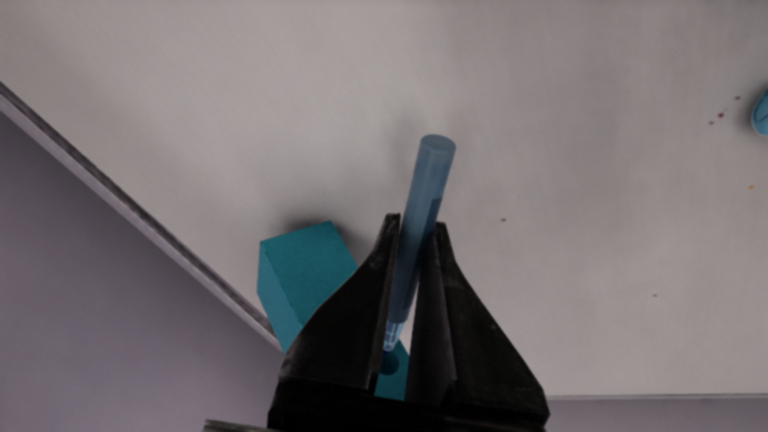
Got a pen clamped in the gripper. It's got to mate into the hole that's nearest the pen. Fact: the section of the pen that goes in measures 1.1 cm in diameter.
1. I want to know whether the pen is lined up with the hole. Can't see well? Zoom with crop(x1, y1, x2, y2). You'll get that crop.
crop(350, 300, 450, 400)
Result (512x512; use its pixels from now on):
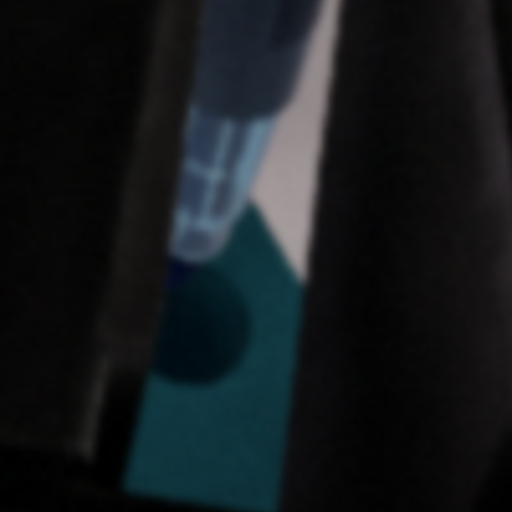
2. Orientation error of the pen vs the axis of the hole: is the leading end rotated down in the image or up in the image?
down
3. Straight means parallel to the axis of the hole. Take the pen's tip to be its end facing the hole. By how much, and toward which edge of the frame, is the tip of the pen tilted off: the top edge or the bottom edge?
15° toward the bottom edge
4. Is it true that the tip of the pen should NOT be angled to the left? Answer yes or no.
no
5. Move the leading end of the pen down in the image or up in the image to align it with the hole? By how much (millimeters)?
down, 0.9 mm
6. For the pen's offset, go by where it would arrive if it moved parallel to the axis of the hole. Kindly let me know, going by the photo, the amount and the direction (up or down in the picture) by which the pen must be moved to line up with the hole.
Down, 0.9 mm
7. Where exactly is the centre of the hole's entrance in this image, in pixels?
[188, 321]
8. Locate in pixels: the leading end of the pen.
[179, 278]
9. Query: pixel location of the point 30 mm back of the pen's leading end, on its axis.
[238, 43]
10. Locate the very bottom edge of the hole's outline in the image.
[188, 386]
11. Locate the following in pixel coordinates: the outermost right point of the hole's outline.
[251, 327]
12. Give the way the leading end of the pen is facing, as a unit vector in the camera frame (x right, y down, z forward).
[-0.16, 0.80, 0.58]
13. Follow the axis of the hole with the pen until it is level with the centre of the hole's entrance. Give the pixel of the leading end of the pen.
[159, 309]
